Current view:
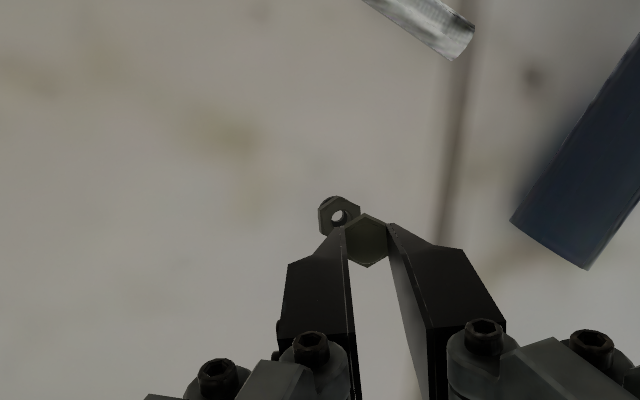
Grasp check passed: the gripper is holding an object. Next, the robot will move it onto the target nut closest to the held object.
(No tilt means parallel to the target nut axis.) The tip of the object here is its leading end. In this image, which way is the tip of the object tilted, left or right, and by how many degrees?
Right, 10 degrees
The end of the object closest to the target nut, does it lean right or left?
It leans right.
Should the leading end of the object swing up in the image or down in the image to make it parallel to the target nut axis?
Down
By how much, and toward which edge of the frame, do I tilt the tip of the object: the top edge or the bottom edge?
11° toward the bottom edge
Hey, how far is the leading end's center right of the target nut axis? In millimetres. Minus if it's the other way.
0.0
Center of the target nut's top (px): [341, 220]
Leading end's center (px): [365, 237]
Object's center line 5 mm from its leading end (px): [366, 244]
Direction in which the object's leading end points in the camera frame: [0.00, -0.30, 0.96]
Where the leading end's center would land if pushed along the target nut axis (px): [341, 221]
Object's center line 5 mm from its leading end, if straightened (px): [369, 240]
